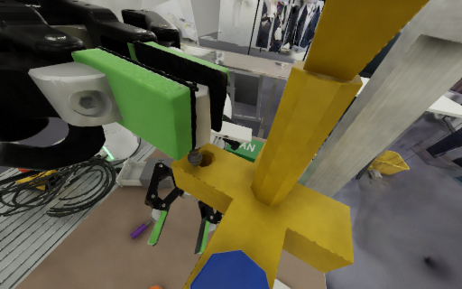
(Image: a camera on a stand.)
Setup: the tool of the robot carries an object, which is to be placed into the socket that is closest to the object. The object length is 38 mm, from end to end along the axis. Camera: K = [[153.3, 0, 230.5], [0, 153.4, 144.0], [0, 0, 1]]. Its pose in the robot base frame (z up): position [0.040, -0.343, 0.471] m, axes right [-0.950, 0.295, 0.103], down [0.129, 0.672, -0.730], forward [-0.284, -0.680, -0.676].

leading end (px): x=195, y=164
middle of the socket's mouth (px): x=203, y=158
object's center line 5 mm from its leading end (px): x=194, y=157
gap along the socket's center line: 1.4 mm
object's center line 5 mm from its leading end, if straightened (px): x=195, y=157
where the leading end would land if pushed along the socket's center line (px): x=196, y=165
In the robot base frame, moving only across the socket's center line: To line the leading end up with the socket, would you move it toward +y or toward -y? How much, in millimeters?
-y, 4.3 mm
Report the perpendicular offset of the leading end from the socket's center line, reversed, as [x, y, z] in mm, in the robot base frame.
[-4.7, -4.3, 0.0]
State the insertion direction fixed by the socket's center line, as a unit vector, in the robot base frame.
[0.00, 0.00, -1.00]
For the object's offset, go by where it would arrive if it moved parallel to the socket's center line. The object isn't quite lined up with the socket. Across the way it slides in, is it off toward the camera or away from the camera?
toward
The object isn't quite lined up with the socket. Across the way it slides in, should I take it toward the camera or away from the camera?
away
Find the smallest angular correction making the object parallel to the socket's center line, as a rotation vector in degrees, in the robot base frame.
[-3, -2, 0]
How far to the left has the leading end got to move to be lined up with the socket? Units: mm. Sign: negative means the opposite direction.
-4.2
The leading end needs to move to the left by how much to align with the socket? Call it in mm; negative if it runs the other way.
-4.2
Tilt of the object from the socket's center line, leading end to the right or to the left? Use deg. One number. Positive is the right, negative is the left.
3
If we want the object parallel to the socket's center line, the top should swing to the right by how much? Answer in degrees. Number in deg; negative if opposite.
3
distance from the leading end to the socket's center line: 6.3 mm
